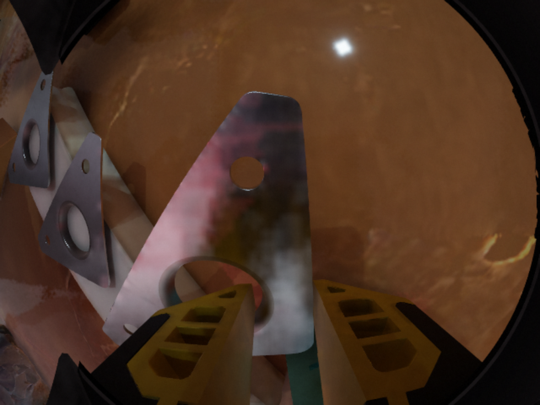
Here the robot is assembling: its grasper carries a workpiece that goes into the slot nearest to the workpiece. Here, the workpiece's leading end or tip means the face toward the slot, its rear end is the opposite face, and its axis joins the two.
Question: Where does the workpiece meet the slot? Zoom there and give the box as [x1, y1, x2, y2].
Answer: [70, 95, 380, 405]
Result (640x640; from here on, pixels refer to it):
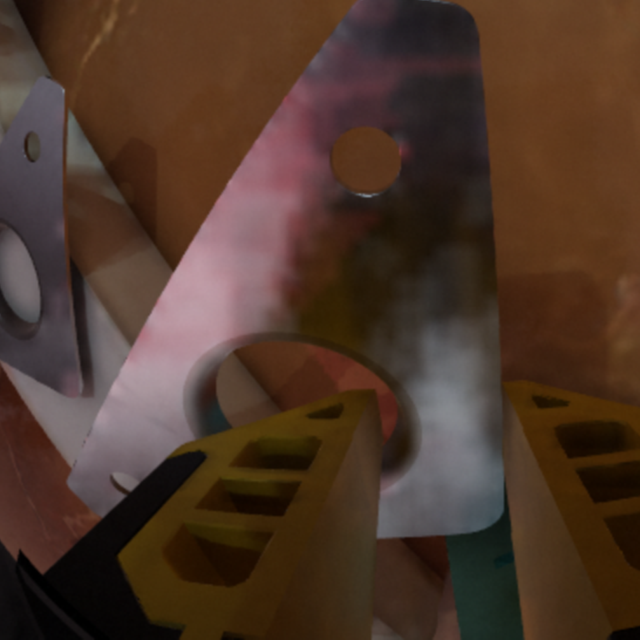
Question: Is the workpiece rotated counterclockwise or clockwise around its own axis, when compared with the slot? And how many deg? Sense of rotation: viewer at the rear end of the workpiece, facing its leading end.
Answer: Counterclockwise, 1°
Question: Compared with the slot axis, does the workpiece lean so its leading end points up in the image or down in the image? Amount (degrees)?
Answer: Down, 1°
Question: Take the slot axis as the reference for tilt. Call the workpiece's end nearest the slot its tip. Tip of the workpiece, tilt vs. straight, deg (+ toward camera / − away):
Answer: 12°
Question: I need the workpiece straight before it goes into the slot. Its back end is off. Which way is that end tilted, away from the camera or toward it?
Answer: Away from the camera.
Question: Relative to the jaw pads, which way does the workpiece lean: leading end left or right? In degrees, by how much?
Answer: Right, 48°
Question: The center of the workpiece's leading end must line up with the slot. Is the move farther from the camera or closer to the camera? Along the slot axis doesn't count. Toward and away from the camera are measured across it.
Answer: Closer
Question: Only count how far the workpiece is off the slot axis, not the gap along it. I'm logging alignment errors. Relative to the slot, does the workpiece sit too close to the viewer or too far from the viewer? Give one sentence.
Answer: It sits too far from the viewer.
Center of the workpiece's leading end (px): (491, 521)
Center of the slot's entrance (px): (543, 541)
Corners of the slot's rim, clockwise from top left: (493, 559), (594, 507), (598, 518), (495, 570)
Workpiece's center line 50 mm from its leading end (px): (287, 421)
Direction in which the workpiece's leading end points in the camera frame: [0.79, 0.57, 0.24]
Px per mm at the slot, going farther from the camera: 3.4
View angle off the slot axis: 35°
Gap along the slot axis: 16.6 mm
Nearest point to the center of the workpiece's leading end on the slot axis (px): (501, 526)
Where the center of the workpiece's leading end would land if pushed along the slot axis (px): (533, 537)
